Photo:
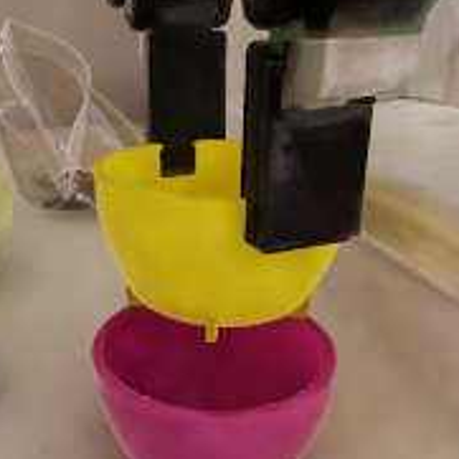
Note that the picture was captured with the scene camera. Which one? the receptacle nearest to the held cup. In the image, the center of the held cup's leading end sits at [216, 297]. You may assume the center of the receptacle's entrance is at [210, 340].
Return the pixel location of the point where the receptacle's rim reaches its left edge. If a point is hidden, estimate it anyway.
[102, 336]
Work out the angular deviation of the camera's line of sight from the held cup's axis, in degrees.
64 degrees
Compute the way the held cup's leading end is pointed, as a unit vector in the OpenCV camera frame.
[0.01, 0.94, 0.34]
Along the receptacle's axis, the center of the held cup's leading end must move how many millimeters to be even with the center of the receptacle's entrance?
8.9 mm
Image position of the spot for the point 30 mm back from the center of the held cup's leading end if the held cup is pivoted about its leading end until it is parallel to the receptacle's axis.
[217, 181]
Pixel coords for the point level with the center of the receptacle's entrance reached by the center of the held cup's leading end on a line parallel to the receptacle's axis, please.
[216, 329]
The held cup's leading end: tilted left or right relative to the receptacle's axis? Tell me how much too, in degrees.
Left, 1 degree
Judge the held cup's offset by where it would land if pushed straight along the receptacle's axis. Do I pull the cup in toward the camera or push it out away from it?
Pull it in toward the camera, 5.6 mm.
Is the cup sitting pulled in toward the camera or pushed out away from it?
Pushed out away from the camera, 5.6 mm.
